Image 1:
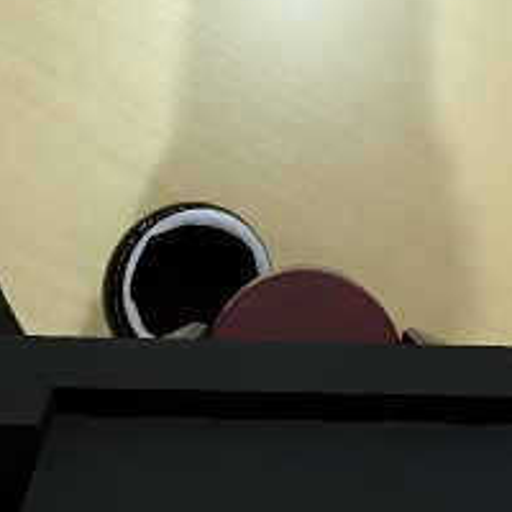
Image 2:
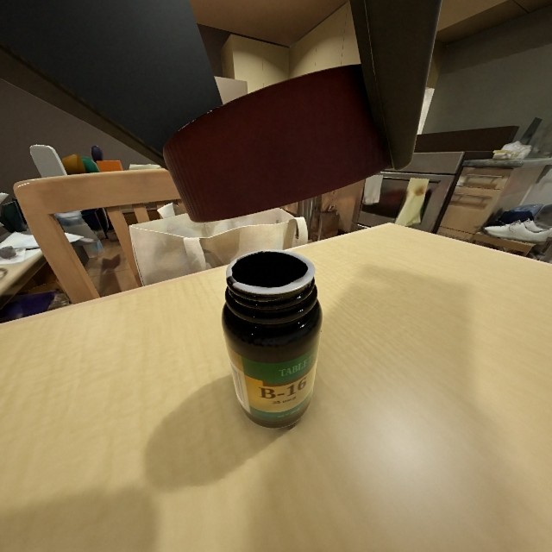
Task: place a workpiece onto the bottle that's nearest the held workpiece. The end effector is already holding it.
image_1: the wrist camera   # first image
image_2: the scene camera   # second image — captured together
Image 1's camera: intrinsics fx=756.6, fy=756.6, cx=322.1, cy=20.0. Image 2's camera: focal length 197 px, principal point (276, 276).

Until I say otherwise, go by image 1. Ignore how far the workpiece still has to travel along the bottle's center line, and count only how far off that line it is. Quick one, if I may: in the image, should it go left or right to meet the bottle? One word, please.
left
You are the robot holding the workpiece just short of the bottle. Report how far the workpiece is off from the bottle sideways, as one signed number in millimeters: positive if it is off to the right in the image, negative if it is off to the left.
+19 mm
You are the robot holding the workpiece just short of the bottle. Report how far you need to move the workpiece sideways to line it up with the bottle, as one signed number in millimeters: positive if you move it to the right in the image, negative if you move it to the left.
-19 mm
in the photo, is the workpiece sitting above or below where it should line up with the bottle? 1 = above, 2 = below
2
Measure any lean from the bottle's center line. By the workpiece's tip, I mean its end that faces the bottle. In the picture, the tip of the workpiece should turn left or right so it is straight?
left
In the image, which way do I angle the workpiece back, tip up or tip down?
Tip down
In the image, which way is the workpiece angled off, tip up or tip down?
Tip up
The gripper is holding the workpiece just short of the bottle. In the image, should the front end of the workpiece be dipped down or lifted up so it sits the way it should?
down
